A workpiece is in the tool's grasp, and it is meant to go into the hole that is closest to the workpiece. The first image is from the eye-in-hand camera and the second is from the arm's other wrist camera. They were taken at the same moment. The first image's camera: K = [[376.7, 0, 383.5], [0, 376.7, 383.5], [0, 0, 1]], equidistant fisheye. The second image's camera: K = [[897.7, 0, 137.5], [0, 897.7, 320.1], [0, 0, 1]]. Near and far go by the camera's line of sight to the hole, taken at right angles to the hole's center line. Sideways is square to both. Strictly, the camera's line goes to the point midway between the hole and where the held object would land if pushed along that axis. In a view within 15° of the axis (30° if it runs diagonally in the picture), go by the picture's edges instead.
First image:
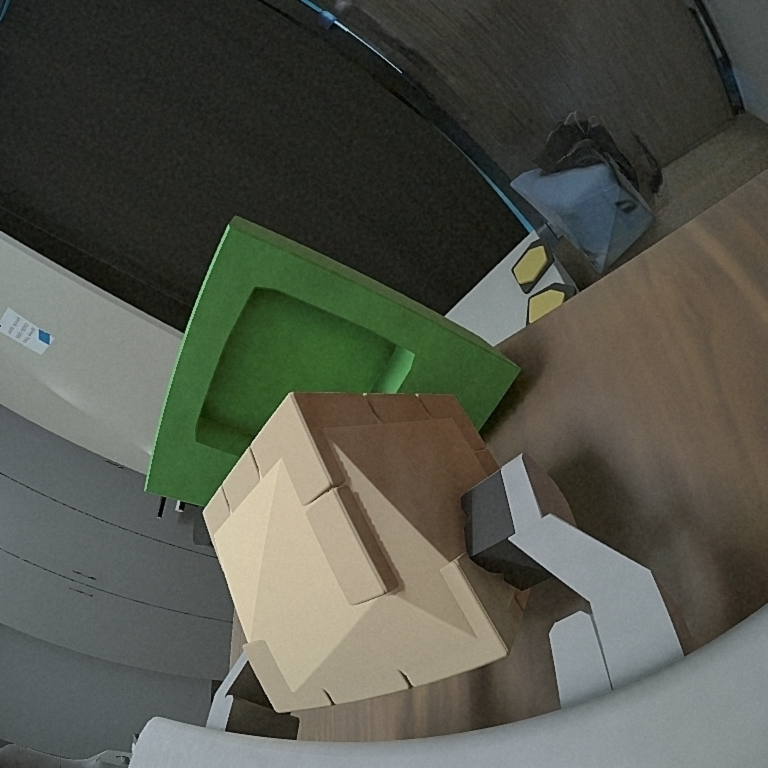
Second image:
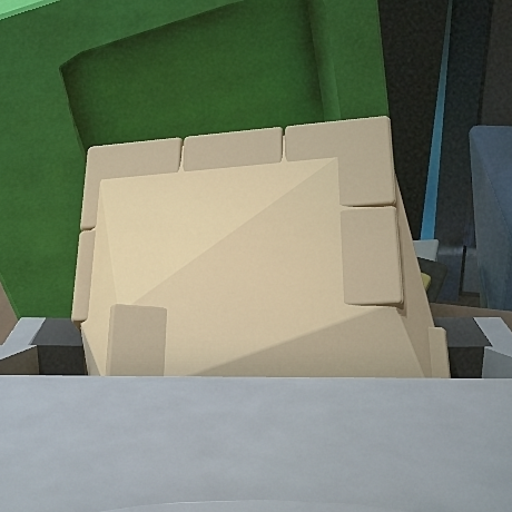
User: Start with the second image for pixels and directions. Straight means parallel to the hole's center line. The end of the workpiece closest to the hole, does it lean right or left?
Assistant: It leans right.

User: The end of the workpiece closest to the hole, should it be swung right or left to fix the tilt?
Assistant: It should be swung left.

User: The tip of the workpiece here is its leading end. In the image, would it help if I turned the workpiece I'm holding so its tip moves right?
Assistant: No

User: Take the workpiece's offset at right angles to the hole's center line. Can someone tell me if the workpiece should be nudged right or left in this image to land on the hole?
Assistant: It should be nudged left.

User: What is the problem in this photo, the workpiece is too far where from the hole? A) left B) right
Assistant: B

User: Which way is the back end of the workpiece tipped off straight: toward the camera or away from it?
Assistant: The back end is tipped away from the camera.

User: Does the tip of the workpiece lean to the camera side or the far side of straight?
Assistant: It leans to the camera side, by 21°.

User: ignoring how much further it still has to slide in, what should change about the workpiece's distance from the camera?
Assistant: make it closer

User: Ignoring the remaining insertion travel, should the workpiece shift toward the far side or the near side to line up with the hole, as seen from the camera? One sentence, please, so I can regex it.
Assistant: It should shift toward the near side.
